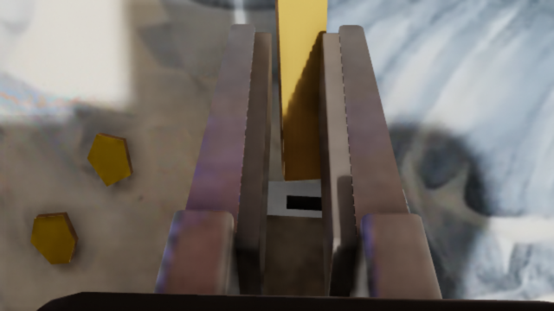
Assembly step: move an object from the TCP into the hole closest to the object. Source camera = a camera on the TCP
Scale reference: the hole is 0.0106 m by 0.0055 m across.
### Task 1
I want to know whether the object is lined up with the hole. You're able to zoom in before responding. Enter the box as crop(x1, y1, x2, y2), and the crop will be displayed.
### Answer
crop(130, 60, 370, 300)
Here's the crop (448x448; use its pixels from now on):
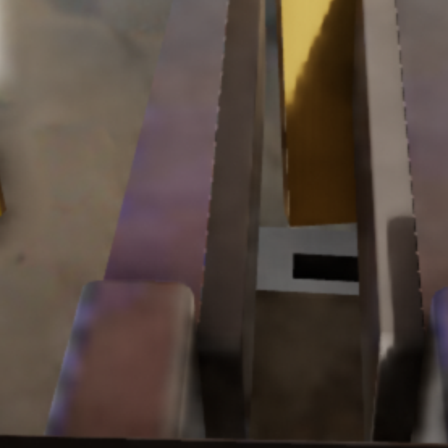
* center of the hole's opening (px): (337, 268)
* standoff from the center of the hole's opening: 8.6 mm
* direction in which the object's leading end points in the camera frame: [0.02, 0.89, 0.45]

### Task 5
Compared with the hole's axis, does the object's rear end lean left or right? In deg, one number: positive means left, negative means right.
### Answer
+4

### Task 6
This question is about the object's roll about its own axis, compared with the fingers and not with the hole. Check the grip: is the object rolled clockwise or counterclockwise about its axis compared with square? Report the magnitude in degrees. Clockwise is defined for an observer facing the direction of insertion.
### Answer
11 degrees counterclockwise

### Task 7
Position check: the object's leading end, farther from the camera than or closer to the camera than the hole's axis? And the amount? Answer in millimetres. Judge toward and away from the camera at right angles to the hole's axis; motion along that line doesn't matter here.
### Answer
3.3 mm closer

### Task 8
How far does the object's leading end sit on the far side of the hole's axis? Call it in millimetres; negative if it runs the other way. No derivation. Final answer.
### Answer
-3.3

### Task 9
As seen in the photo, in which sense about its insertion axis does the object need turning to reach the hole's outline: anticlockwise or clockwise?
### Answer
clockwise

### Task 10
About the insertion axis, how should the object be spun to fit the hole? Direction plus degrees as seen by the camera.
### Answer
CW 12°
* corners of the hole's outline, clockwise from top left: (293, 253), (380, 257), (383, 283), (292, 278)

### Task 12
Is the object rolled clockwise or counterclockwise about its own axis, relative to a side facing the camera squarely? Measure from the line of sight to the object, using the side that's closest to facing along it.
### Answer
counterclockwise
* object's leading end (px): (321, 218)
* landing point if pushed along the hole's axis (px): (316, 281)

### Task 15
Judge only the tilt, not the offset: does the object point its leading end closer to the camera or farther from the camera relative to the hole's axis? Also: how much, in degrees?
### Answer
2 degrees closer

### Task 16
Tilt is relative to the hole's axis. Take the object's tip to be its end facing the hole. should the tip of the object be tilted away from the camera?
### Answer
yes
